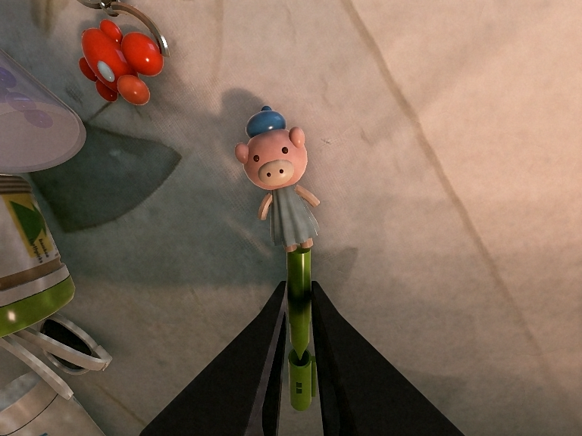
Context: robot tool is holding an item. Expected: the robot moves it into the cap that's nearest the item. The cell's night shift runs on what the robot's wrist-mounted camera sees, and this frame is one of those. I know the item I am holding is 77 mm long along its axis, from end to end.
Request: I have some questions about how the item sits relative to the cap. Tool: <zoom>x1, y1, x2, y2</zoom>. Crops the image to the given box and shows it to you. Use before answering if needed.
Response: <zoom>260, 300, 360, 400</zoom>
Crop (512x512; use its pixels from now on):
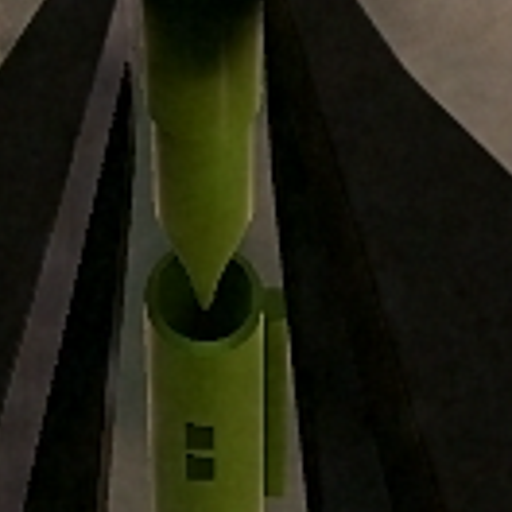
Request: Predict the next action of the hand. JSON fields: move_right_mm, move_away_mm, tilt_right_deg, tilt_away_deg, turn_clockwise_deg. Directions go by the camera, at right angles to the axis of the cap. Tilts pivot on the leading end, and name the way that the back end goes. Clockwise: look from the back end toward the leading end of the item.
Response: {"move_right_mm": -0.1, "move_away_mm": 2.1, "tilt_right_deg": 0, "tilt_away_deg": 0, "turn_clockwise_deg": 0}
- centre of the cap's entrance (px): [204, 292]
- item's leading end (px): [205, 302]
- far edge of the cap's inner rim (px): [203, 248]
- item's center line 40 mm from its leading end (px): [201, 28]
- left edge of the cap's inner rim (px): [155, 292]
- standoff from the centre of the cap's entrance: 0.9 mm
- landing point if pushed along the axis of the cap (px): [205, 308]
